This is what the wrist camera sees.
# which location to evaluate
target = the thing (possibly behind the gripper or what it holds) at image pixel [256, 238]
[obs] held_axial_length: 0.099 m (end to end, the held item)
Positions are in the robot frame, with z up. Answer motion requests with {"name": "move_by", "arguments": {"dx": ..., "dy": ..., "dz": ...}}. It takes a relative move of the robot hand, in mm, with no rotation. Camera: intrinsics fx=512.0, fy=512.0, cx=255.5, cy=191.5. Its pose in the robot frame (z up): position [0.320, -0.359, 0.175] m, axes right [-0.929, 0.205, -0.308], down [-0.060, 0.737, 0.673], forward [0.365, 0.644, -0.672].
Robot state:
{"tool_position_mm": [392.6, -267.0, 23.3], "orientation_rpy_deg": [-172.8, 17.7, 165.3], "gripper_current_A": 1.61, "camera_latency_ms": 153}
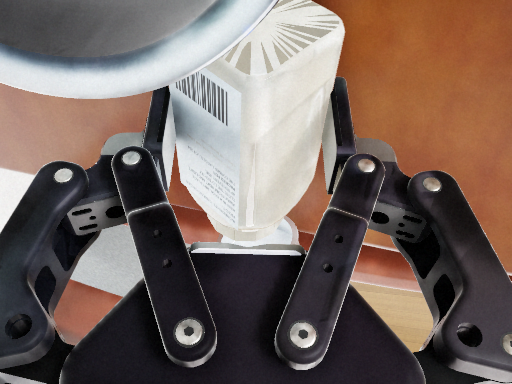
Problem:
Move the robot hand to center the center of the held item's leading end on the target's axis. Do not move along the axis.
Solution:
{"name": "move_by", "arguments": {"dx": 1.5, "dy": 0.0, "dz": -3.9}}
